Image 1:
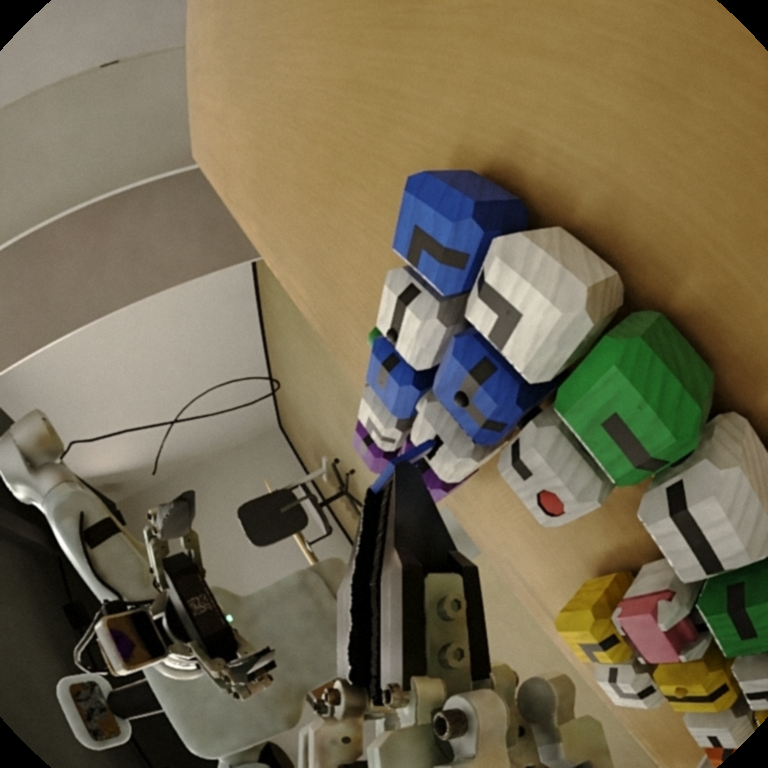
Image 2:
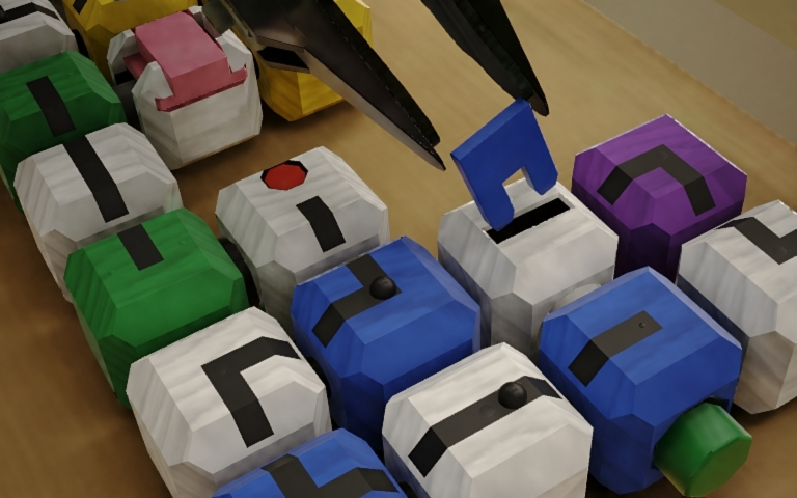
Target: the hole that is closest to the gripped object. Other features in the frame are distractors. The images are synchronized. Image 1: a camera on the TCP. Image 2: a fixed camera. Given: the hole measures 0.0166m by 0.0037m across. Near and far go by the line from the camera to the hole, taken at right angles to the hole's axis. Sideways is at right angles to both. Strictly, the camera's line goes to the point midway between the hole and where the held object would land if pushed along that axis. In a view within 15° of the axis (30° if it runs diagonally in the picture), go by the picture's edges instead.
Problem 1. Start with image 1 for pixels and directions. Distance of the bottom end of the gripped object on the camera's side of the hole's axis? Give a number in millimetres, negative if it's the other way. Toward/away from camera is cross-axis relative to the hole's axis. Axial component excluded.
1
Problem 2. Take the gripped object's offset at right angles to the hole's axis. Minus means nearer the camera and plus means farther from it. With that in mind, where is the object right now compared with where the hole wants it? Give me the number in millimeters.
-1 mm
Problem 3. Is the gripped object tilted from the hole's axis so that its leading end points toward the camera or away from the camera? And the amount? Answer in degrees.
19° away
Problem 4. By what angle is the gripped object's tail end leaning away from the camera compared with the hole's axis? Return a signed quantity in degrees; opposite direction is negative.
-19
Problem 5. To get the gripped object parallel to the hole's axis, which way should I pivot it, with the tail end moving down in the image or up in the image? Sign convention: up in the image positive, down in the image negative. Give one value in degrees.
0
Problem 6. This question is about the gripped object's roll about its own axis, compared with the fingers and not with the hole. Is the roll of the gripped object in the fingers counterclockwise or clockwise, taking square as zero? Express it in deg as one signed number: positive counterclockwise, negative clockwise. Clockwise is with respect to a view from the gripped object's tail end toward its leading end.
1
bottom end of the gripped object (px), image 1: (425,452)
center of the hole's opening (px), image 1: (432,448)
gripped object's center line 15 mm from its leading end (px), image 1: (397,469)
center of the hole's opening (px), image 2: (528,218)
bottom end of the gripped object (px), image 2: (526,206)
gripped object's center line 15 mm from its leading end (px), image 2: (502,155)
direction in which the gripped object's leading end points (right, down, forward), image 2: [0.36, 0.58, 0.73]
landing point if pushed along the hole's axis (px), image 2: (525,219)
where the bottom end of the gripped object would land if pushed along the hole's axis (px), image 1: (432,447)
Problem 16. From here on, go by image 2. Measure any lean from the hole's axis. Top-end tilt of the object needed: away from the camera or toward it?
The top end needs tilting 9° away from the camera.
